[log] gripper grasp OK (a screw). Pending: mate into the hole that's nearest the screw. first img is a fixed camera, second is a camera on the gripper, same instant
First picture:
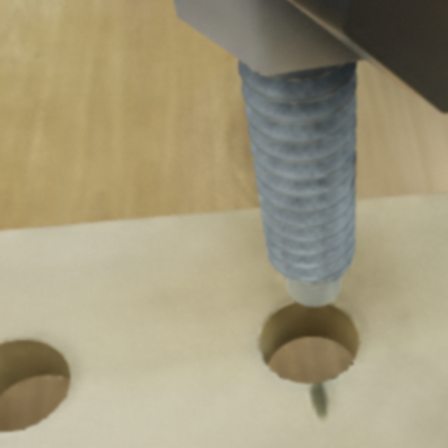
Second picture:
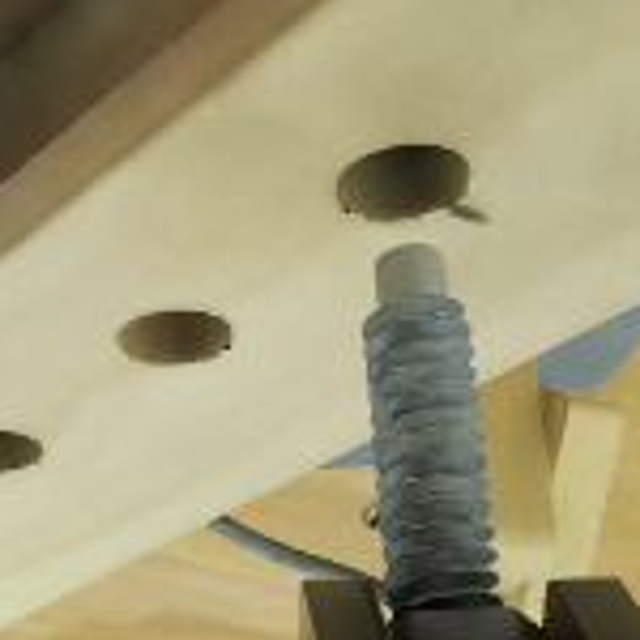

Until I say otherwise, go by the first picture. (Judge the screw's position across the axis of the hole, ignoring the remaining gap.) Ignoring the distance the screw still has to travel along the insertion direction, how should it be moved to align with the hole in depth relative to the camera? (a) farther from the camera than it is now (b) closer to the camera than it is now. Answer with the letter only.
b
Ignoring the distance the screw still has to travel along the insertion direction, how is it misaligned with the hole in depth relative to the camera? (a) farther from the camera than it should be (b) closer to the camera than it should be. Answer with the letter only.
a
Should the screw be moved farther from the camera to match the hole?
No
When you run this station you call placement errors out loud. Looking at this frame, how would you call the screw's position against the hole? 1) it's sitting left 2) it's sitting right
2
